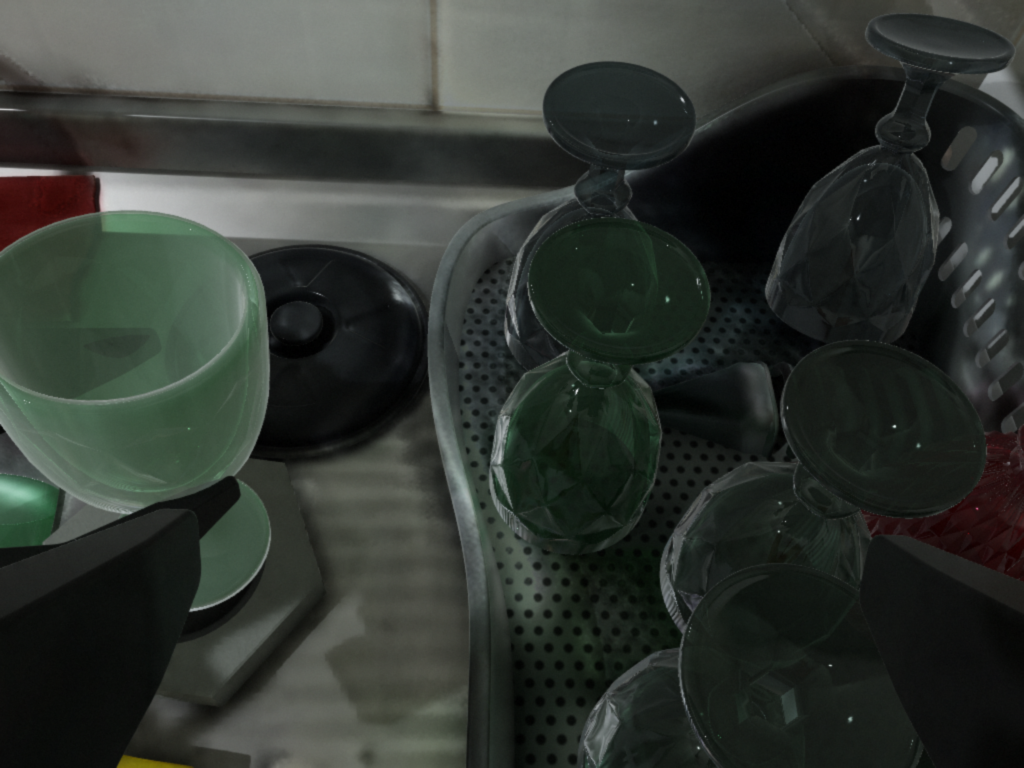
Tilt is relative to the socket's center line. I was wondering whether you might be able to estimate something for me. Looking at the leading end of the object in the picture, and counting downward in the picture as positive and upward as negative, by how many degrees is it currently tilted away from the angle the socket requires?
+4°

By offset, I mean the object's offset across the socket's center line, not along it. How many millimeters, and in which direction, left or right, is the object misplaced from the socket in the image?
8.2 mm, right

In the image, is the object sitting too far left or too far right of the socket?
Right

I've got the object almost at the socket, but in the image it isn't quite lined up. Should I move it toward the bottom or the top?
bottom

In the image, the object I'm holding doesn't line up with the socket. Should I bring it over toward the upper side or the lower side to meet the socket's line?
lower

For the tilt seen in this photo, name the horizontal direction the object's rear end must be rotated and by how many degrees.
Left, 5°

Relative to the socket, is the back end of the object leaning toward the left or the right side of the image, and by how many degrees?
Toward the right side, 5 degrees

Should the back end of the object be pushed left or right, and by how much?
Left, 5°
